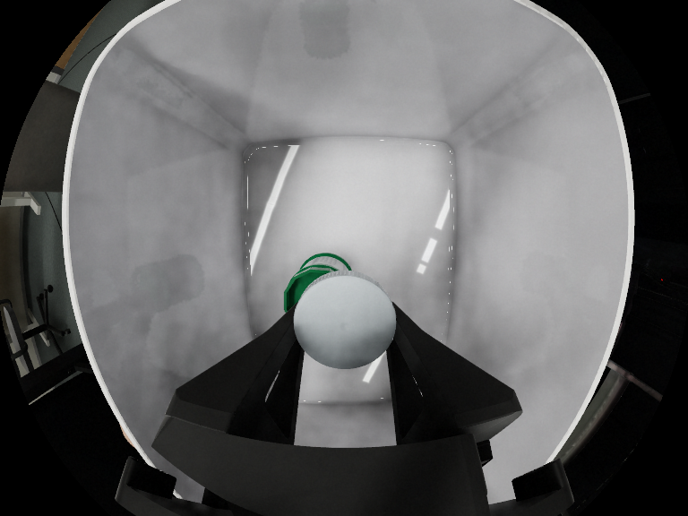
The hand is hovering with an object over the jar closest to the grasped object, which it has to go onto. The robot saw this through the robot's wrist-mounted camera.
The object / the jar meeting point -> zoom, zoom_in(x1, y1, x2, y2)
zoom_in(230, 190, 430, 390)
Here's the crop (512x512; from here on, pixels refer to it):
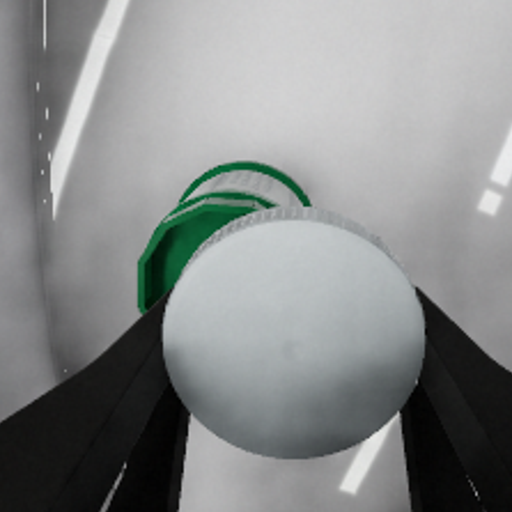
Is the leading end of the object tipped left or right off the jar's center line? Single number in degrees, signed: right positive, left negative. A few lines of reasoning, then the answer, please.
Leading end at (294, 328)
10 mm back along its center line: (293, 352)
If it were straight, that would be at (293, 353)
The difference has a component of 0.3 px left
At about 6.68 px/mm, that's 0.3 / 6.68 = 0.0 mm
Its rear end leans asin(0.0 / 10) = 0° that way
Answer: 0
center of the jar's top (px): (224, 292)
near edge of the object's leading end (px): (317, 208)
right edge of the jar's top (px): (315, 308)
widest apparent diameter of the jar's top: 182 px
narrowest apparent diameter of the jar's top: 168 px
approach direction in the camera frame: [0.01, -0.14, 0.99]
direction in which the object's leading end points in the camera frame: [0.01, -0.12, 0.99]
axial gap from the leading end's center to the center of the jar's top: 16.6 mm
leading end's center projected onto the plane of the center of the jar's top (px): (294, 294)
